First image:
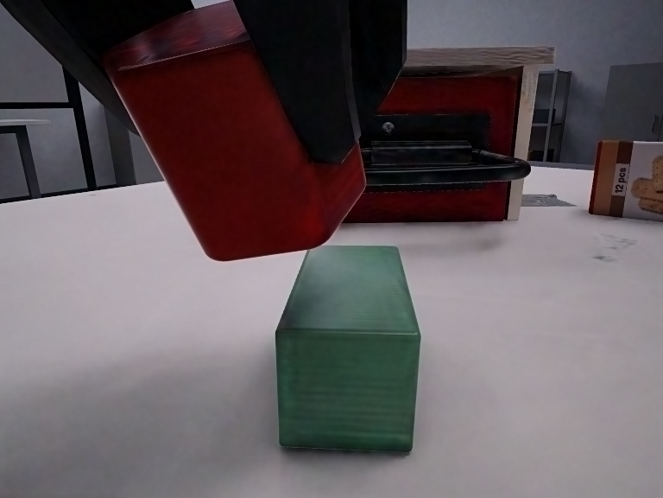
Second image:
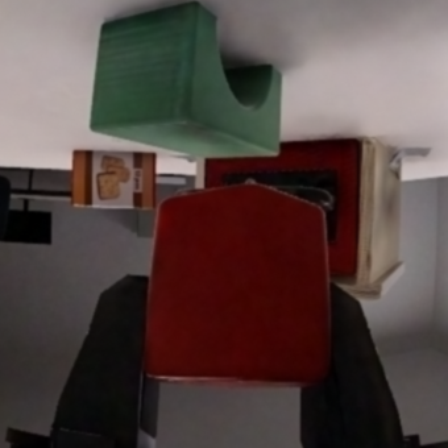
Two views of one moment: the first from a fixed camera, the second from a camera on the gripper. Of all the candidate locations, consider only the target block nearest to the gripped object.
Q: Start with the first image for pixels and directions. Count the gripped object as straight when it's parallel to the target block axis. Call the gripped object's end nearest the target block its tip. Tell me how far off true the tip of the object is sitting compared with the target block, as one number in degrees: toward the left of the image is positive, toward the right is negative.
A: -12.3°
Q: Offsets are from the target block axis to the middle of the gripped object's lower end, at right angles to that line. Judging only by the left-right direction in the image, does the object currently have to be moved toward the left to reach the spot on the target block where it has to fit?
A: No
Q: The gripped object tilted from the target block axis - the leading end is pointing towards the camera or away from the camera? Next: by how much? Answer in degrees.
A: 22.6° away
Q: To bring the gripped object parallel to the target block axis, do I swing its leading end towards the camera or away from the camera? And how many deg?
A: 22.6° towards
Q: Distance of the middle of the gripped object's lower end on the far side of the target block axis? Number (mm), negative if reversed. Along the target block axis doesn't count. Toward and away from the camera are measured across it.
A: -5.3
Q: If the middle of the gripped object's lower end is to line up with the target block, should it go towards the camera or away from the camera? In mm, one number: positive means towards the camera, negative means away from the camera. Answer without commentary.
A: -5.3
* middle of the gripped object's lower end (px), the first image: (276, 206)
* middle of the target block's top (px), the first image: (350, 277)
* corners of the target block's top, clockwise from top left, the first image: (307, 244), (398, 244), (423, 333), (274, 331)
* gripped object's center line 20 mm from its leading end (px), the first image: (249, 129)
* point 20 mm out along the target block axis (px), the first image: (350, 203)
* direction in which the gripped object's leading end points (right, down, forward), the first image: [0.21, 0.74, 0.64]
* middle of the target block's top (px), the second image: (197, 145)
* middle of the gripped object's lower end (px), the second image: (240, 220)
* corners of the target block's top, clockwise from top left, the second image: (87, 131), (187, 122), (280, 156), (203, 158)
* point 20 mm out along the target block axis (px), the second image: (195, 214)
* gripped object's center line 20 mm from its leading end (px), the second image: (237, 296)
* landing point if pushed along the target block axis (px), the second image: (242, 138)
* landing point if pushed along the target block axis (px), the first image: (281, 287)
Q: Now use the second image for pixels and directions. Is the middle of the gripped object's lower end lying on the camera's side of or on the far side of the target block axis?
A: camera's side
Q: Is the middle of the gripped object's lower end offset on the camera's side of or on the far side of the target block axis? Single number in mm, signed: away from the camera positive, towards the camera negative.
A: -14.5
